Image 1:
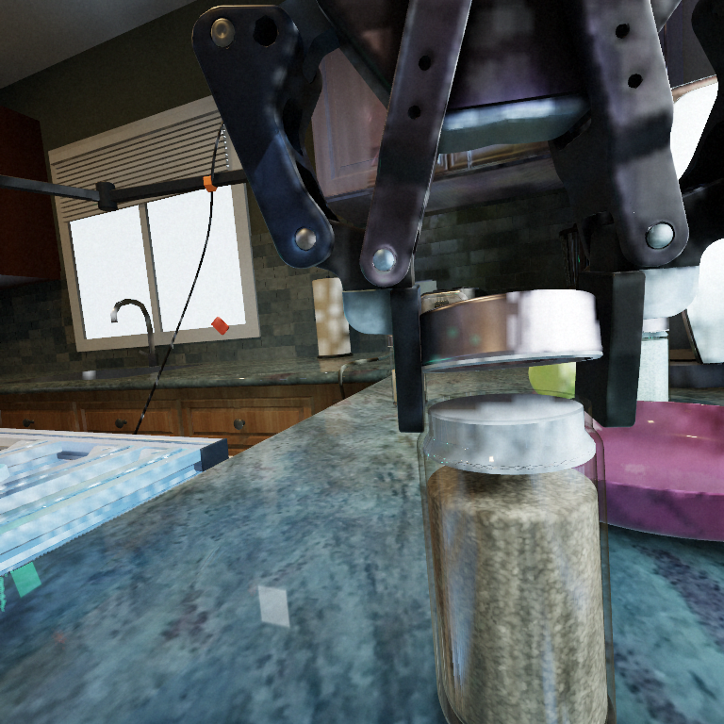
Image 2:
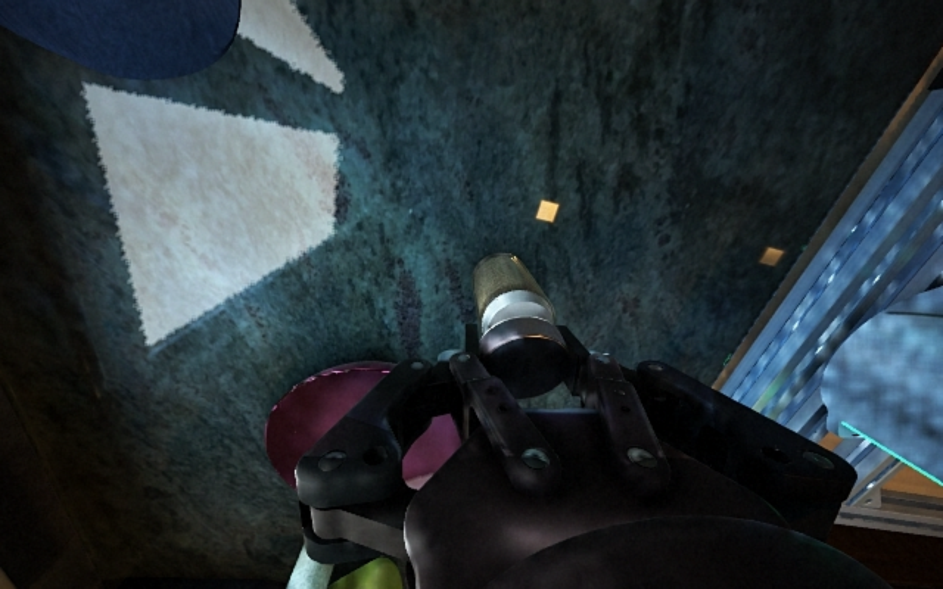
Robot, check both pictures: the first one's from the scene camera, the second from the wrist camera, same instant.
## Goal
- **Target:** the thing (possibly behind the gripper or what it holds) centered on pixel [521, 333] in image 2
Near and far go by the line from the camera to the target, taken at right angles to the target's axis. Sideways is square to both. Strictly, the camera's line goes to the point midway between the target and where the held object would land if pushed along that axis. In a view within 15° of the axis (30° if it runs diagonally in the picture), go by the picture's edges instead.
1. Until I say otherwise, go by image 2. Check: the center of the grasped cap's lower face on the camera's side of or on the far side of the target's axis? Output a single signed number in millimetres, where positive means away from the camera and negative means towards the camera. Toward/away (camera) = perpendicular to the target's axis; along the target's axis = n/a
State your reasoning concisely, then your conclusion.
Image 2: leading end at (519, 349), target at (521, 333)
Image 1: leading end at (505, 366), target at (501, 402)
Let g be the gap along the axis, d the offset away from image 2's camera, and s the offset to the right in image 2
s ≈ -4.0 mm
In image 2 it looks 7.7 mm out along the axis: 0.55 g + 0.83 d + 0.02 s = 7.7
In image 1 it looks 9.4 mm out along the axis: 0.98 g + 0.17 d - 0.1 s = 9.4
Solving: g = 8.5 mm, d = 3.7 mm
Final answer: 3.7

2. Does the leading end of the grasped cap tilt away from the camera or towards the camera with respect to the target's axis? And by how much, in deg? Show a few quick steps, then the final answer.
If it were straight, the grasped cap would be seen about 36° from end-on
It's seen about 45° from end-on
Its tail end leans 45 - 36 = 9° away from the camera, so its leading end points towards the camera
Final answer: Towards, 9 degrees

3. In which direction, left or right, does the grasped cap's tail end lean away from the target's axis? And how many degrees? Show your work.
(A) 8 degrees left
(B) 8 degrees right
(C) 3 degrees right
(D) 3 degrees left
Leading end at (519, 349)
10 mm back along its center line: (523, 364)
If it were straight, that would be at (523, 361)
The difference has a component of 1.1 px left
At about 2.06 px/mm, that's 1.1 / 2.06 = 0.5 mm
Its tail end leans asin(0.5 / 10) = 3° that way, so its leading end points right
Final answer: D

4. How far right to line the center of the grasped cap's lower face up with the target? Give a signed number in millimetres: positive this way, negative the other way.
4.0
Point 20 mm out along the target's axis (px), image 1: (496, 322)
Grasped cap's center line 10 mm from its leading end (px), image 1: (501, 328)
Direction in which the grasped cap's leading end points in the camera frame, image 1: [0.07, 0.99, -0.08]
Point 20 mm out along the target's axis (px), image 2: (530, 355)
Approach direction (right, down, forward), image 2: [-0.05, -0.40, 0.91]
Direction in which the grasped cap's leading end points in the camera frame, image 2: [-0.06, -0.55, 0.83]
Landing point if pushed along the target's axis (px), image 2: (516, 340)
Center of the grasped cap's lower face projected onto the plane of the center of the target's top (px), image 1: (506, 398)

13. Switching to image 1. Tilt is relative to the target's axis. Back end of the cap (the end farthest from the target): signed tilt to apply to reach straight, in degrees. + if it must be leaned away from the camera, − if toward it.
-9°

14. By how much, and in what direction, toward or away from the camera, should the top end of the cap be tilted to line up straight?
9° toward the camera

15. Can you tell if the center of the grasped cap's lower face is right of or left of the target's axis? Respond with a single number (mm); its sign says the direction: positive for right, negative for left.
1.4

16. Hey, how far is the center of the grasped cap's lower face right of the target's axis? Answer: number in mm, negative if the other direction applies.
1.4
